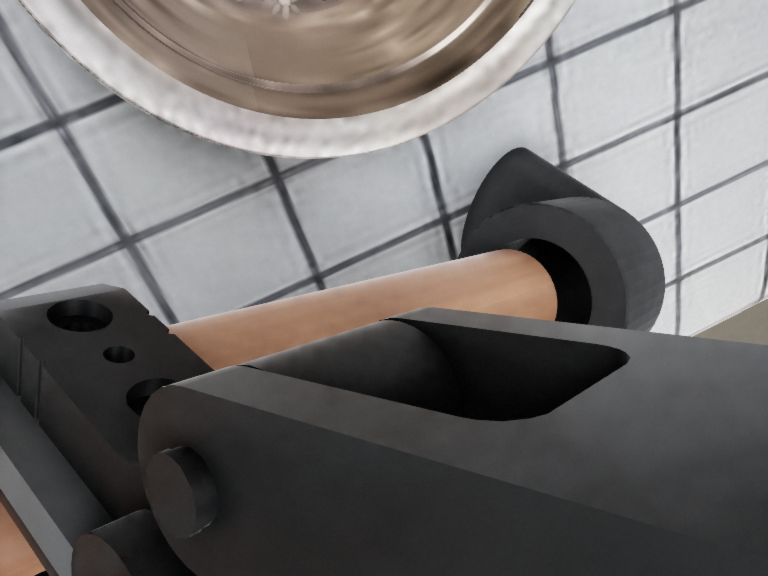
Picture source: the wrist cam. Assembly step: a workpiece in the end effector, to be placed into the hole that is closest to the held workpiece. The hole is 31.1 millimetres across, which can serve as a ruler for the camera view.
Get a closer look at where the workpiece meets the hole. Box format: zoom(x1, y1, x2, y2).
zoom(420, 170, 660, 410)
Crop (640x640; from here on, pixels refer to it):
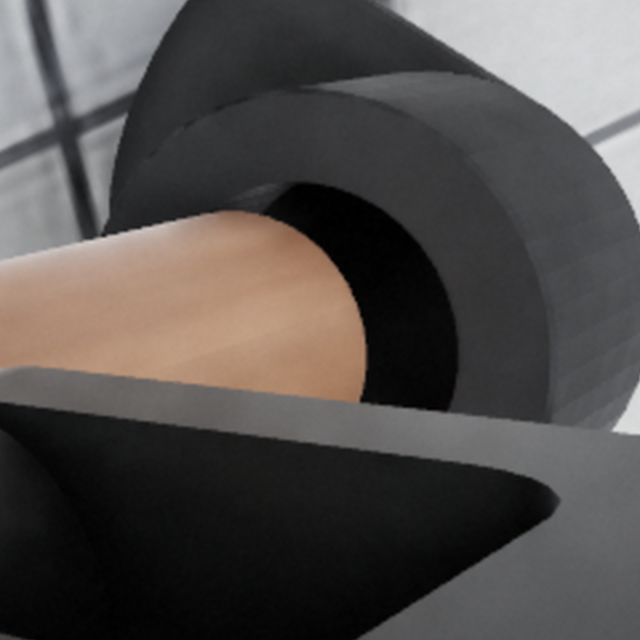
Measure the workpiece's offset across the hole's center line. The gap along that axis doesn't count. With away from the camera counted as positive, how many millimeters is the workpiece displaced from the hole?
4.4 mm
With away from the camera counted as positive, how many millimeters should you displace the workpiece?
-4.4 mm
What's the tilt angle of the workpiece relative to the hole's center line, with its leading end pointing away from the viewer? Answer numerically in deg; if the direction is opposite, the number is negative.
-3
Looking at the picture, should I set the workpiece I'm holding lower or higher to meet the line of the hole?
lower
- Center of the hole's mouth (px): (300, 342)
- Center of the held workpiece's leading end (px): (249, 342)
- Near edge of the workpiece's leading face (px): (362, 298)
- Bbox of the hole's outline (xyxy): [159, 182, 458, 499]
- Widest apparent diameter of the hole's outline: 323 px
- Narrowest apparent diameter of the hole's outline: 290 px
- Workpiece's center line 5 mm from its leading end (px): (223, 351)
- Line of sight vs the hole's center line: 27°
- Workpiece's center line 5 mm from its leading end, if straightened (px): (225, 351)
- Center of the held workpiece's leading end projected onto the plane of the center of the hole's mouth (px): (256, 340)
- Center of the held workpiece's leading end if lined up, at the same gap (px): (294, 345)
